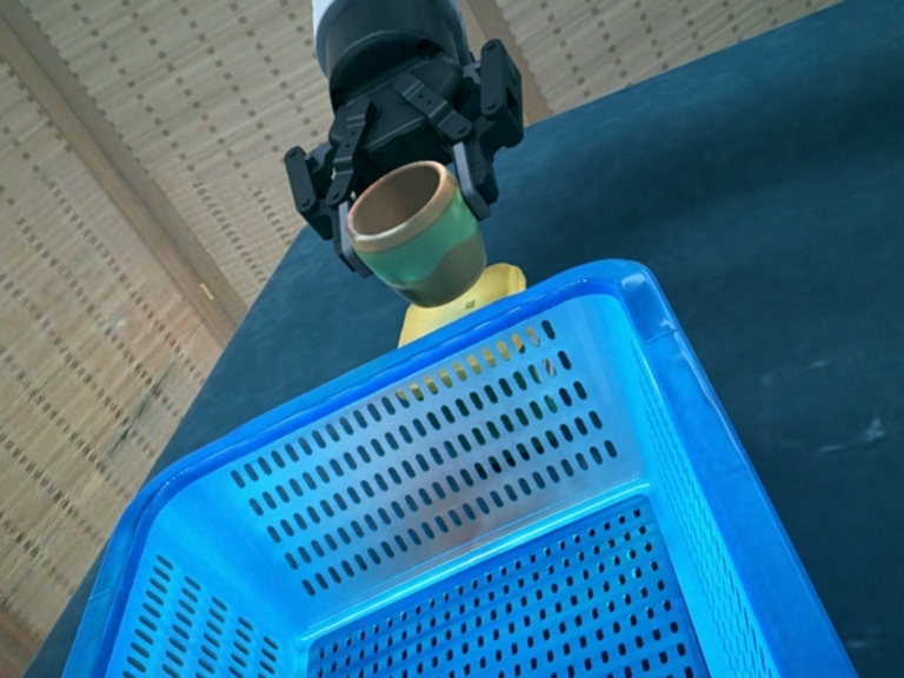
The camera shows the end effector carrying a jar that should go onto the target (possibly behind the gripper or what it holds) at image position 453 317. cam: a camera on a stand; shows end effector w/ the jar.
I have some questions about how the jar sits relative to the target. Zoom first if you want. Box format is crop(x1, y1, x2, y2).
crop(260, 80, 640, 460)
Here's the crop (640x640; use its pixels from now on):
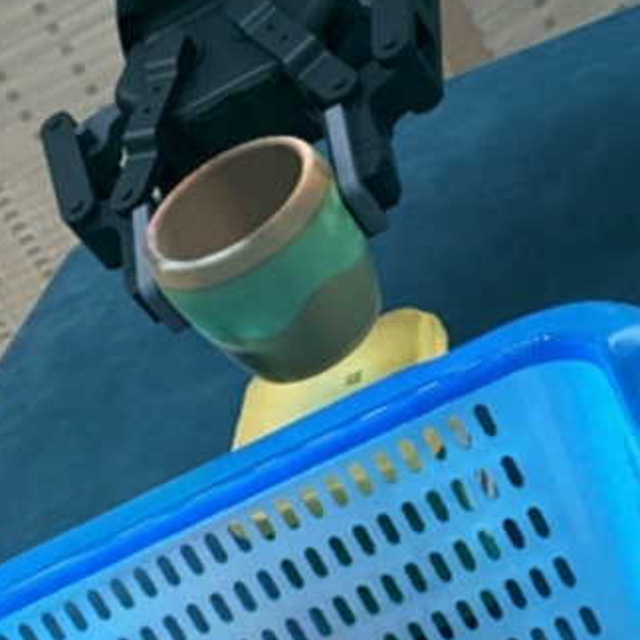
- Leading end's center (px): (316, 332)
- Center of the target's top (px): (325, 400)
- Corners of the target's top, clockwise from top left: (248, 370), (423, 296), (415, 435), (218, 514)
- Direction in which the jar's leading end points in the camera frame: [0.48, 0.67, 0.57]
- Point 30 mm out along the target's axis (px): (279, 325)
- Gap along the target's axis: 29.8 mm
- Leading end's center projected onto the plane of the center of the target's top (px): (362, 408)
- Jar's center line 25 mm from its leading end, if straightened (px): (275, 265)

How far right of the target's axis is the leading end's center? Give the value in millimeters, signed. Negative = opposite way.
8.5

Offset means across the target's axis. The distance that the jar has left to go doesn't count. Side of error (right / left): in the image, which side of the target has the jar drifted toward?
Right

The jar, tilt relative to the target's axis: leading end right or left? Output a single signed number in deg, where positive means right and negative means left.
3

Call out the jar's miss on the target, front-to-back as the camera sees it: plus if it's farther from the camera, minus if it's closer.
-18.2 mm

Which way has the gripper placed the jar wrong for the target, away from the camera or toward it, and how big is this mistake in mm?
Toward the camera, 18.2 mm.

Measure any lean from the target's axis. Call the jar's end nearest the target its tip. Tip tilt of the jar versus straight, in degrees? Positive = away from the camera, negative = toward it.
+8°
